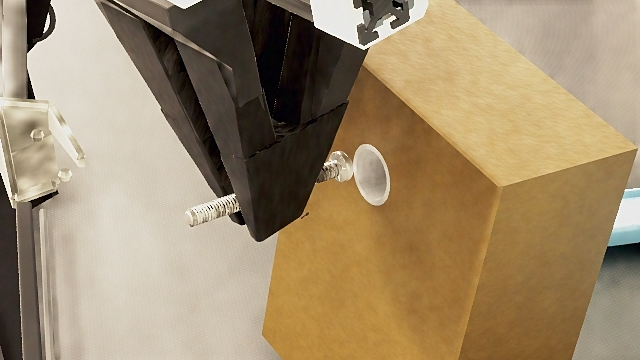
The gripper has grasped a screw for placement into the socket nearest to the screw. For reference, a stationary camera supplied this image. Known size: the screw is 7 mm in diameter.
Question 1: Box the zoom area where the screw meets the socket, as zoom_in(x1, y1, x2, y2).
zoom_in(300, 100, 420, 220)
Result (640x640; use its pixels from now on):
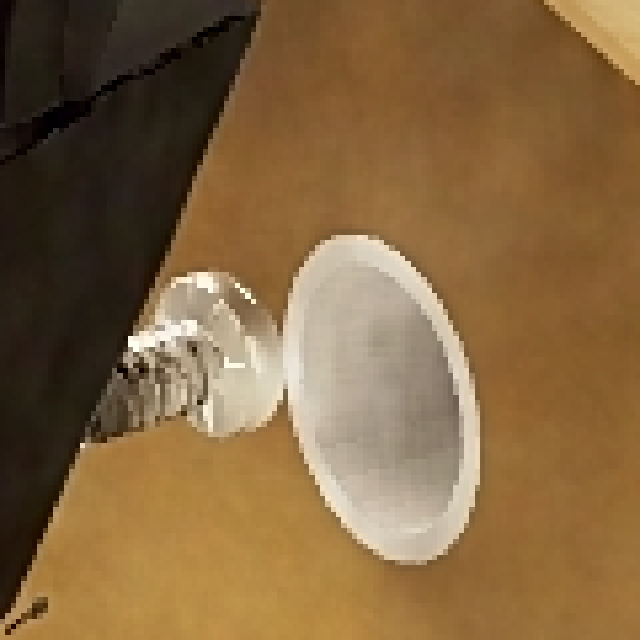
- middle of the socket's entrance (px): [380, 399]
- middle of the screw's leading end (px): [252, 342]
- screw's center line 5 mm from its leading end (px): [158, 374]
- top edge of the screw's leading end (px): [227, 263]
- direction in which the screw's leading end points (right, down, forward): [0.79, -0.27, 0.54]
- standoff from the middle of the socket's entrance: 2.6 mm
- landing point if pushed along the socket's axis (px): [302, 329]
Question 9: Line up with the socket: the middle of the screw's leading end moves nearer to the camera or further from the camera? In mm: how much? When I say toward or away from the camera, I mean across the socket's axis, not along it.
nearer, 4.5 mm
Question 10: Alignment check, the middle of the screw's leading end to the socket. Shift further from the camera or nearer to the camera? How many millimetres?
nearer, 4.5 mm
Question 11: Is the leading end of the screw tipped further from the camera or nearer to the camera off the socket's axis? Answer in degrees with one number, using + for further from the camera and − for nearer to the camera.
2
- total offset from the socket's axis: 5.8 mm
